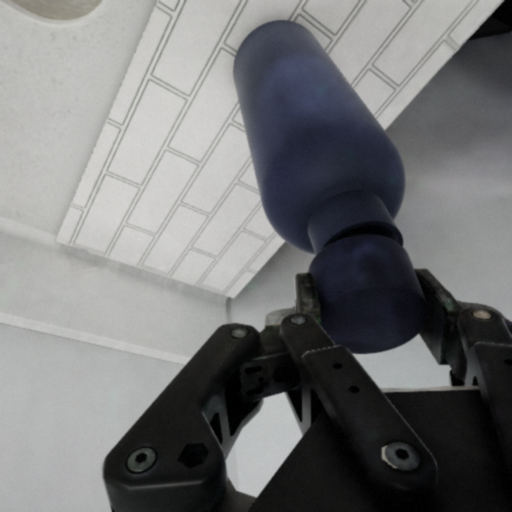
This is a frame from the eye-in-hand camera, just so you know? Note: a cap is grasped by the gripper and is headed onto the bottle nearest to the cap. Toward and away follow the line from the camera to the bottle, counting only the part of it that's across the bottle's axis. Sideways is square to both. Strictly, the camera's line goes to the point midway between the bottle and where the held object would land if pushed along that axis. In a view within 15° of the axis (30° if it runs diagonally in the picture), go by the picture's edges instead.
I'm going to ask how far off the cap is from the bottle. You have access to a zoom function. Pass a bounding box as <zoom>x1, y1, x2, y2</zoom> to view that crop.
<zoom>250, 170, 450, 370</zoom>
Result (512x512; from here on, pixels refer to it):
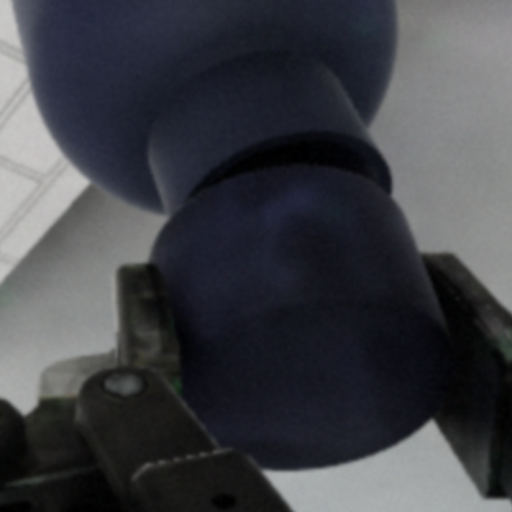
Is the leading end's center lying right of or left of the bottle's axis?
Left
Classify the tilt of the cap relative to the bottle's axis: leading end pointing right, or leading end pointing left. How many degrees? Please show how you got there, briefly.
Leading end at (276, 259)
20 mm back along its center line: (298, 354)
If it were straight, that would be at (316, 355)
The difference has a component of 16.7 px left
At about 6.76 px/mm, that's 16.7 / 6.76 = 2.5 mm
Its back end leans asin(2.5 / 20) = 7° that way, so its leading end points right
=> 7 degrees right
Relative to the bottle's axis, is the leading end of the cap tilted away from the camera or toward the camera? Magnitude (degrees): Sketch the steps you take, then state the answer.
Leading end at (276, 259)
20 mm back along its center line: (298, 354)
If it were straight, that would be at (316, 355)
The difference has a component of 5.7 px toward the camera
At about 3.73 px/mm, that's 5.7 / 3.73 = 1.5 mm
Its back end leans asin(1.5 / 20) = 4° that way, so its leading end points away from the camera
=> 4 degrees away
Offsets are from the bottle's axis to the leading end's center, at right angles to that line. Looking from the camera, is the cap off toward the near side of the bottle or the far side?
Far side
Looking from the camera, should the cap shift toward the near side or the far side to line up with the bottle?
Near side
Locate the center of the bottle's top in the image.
(283, 216)
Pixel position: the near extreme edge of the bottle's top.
(253, 144)
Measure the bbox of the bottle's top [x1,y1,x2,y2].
[177, 131, 392, 288]
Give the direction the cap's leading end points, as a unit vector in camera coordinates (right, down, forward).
[0.02, -0.69, 0.72]
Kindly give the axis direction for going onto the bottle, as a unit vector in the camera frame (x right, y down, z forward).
[-0.13, -0.70, 0.70]
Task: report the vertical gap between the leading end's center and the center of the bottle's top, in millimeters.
5.7
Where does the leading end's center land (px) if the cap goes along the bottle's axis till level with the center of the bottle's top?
(265, 234)
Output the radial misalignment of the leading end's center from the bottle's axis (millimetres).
4.7
